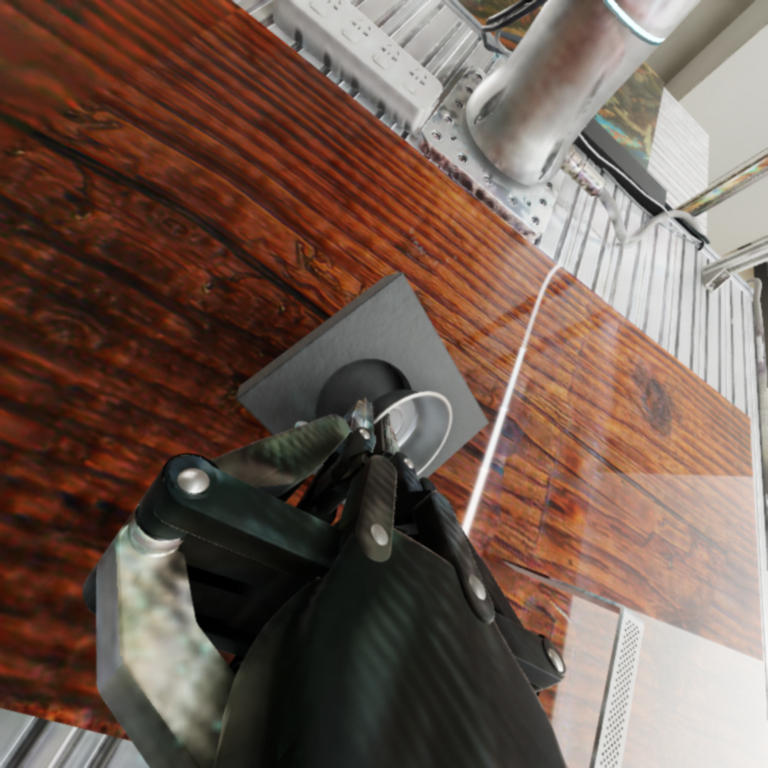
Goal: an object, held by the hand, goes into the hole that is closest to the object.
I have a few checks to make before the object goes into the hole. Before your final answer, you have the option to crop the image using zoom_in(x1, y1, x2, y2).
zoom_in(270, 320, 480, 530)
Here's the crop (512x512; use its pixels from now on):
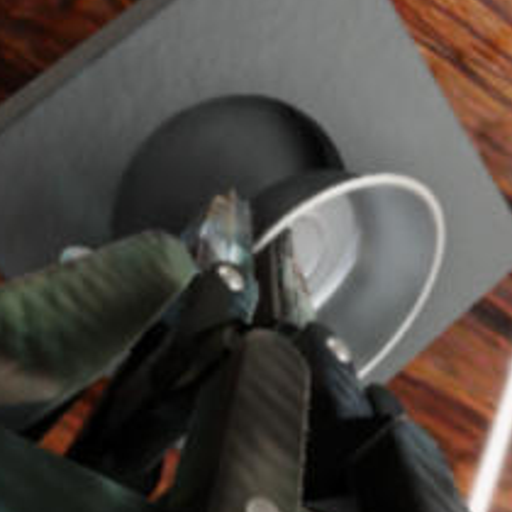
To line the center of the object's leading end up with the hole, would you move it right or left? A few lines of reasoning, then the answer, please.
Leading end at (280, 258), hole at (237, 218)
Gap along the axis ≈ 12.4 mm
Pushed straight in, it lands at (264, 242)
Its miss has a component of 27.5 px right
Scale that way ≈ 3.46 px/mm
Offset = 27.5 / 3.46 = 7.9 mm
Answer: left
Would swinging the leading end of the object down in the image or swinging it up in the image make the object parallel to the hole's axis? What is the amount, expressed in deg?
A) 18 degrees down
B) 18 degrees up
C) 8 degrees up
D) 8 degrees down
A
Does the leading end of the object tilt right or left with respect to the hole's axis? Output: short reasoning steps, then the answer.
Leading end at (280, 258)
20 mm back along its center line: (325, 305)
If it were straight, that would be at (310, 288)
The difference has a component of 18.5 px right
At about 3.82 px/mm, that's 18.5 / 3.82 = 4.8 mm
Its tail end leans asin(4.8 / 20) = 14° that way, so its leading end points left
Answer: left
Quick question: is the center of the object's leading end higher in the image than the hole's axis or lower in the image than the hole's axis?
lower
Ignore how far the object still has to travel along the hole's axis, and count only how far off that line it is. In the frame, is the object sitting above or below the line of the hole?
Below
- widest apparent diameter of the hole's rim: 251 px
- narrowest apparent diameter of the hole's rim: 225 px
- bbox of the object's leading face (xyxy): [188, 169, 361, 340]
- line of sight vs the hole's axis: 26 degrees
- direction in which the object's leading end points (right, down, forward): [-0.55, -0.49, 0.68]
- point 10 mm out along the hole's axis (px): (248, 229)
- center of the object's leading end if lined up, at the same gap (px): (251, 232)
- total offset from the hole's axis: 11.5 mm
